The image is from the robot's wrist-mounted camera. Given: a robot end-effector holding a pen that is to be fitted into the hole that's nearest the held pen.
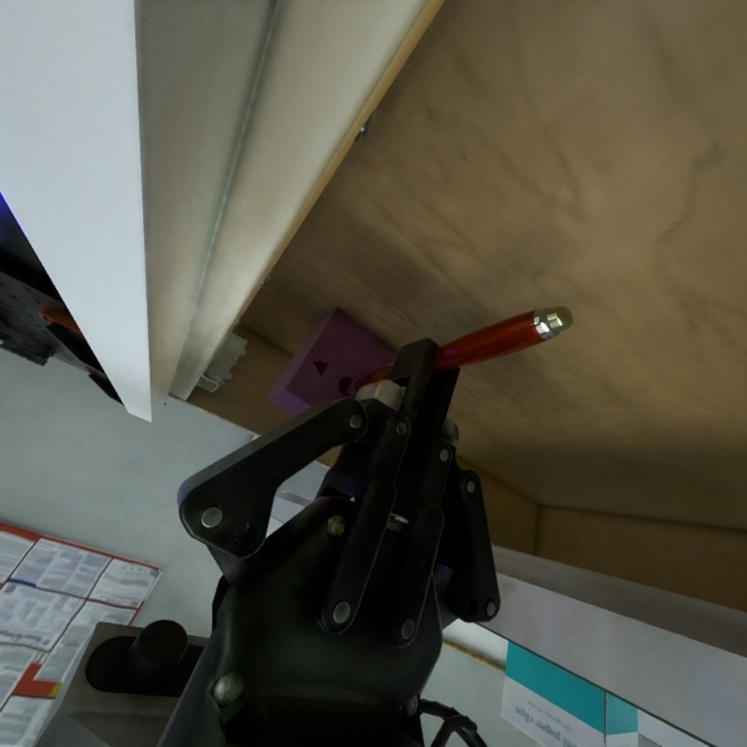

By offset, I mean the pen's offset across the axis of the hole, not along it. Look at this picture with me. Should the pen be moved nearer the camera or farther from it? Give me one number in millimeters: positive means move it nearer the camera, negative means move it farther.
-2.3 mm
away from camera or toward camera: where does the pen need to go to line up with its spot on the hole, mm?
away from camera, 2.3 mm
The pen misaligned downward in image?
Yes
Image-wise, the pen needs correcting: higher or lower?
Higher
